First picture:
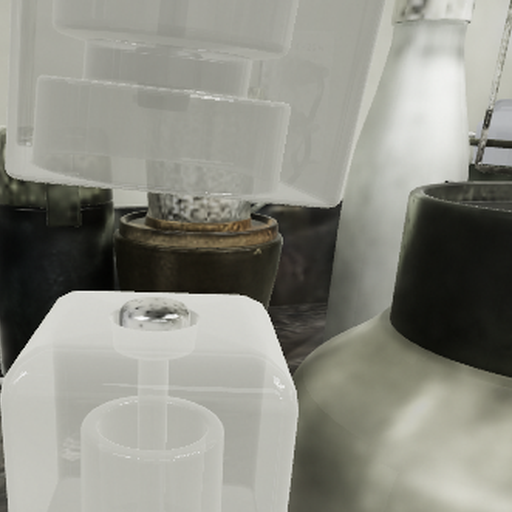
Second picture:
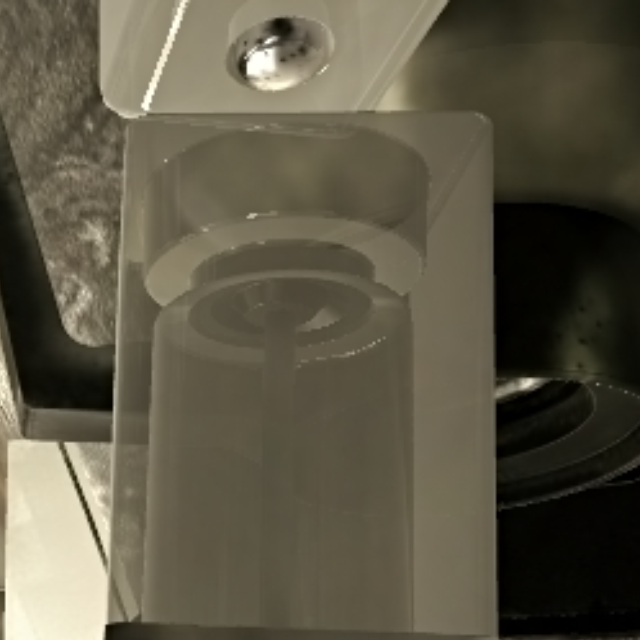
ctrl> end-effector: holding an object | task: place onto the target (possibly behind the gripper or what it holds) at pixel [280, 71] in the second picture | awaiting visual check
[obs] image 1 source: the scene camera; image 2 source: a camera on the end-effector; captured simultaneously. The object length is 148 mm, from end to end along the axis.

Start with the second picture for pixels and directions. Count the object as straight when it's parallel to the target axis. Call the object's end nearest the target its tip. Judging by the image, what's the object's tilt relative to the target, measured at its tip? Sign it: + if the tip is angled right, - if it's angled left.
3°
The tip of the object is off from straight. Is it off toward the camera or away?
toward
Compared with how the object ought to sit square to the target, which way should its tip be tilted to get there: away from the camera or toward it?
Away from the camera
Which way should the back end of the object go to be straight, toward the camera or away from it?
Toward the camera, by 5°.
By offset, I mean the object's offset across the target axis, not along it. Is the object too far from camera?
No
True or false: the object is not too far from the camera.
True
